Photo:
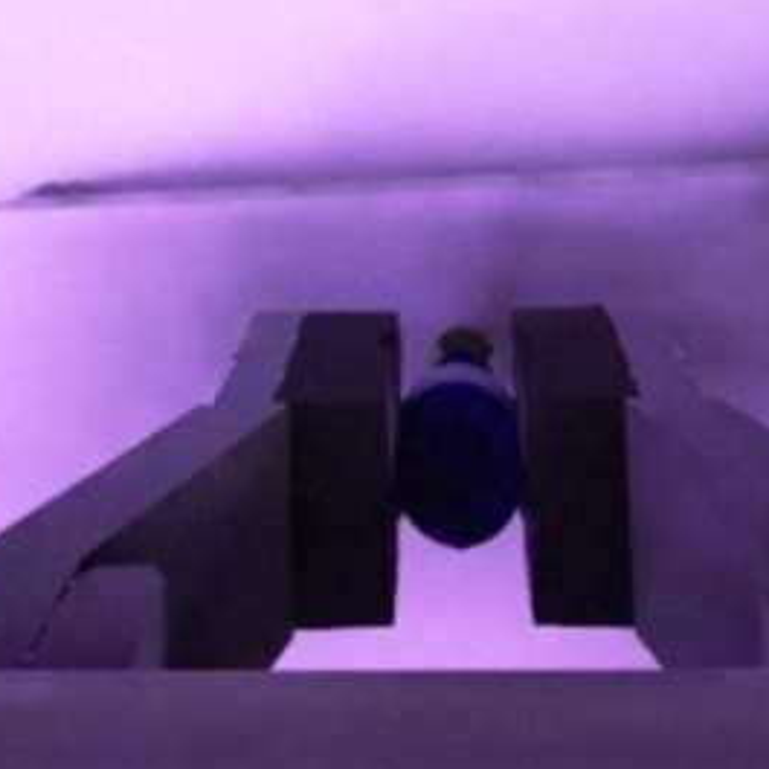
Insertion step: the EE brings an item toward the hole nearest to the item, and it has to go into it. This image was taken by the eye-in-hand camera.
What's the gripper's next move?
Tilt the item's rear end 6° to the far side, pivoting on its leading end. Then guide it straight in.
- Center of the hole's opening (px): [463, 365]
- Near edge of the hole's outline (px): [466, 327]
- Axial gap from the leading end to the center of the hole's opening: 6 mm
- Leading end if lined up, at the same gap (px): [461, 383]
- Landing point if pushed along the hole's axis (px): [464, 367]
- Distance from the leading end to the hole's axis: 0 mm
